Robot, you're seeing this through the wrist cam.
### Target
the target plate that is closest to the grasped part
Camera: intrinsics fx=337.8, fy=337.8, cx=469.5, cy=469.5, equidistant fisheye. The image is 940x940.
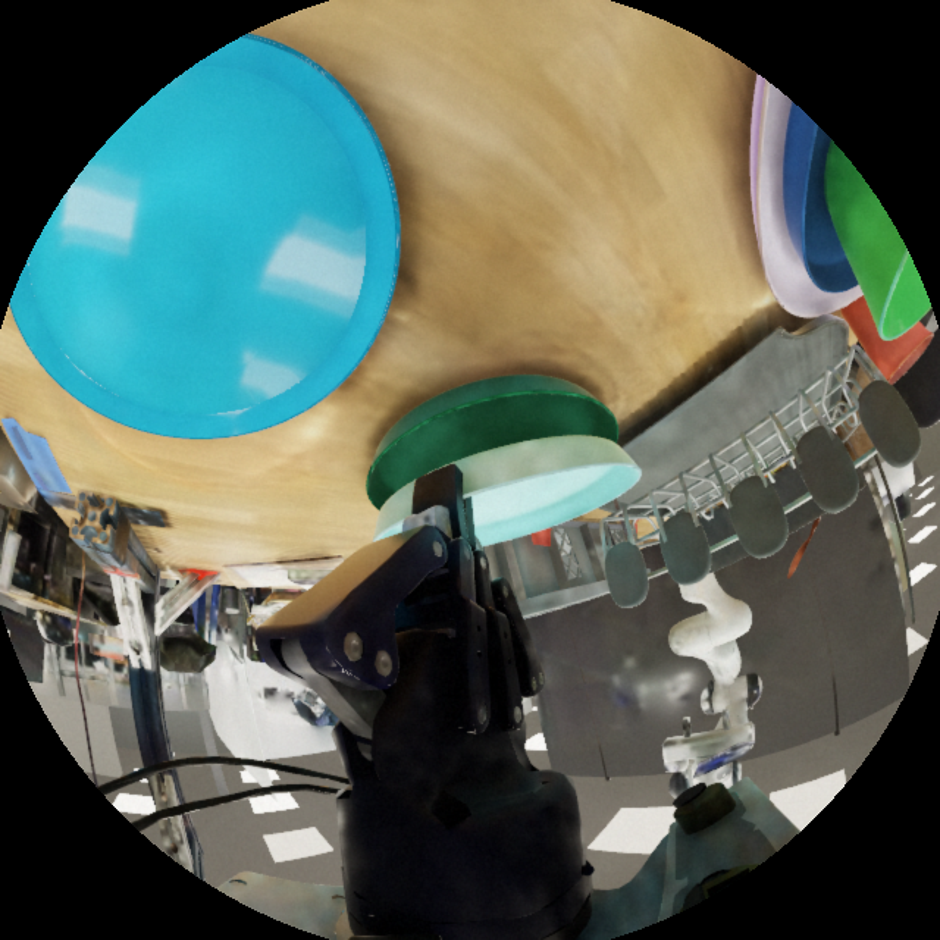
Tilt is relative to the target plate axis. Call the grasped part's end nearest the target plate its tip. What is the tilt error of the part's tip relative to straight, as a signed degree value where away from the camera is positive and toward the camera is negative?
-7°
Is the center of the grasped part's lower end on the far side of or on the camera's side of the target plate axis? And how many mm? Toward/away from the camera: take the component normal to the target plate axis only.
Hard to tell from this view: somewhere between 8.0 mm to the camera's side and 3.0 mm to the far side. A closer look or another angle would help.
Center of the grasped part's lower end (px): (502, 492)
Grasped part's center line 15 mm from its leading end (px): (508, 512)
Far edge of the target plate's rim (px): (508, 515)
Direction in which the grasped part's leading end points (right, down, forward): [-0.23, -0.91, 0.35]
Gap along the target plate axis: 12.3 mm
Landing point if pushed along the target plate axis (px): (498, 477)
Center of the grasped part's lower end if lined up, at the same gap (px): (502, 493)
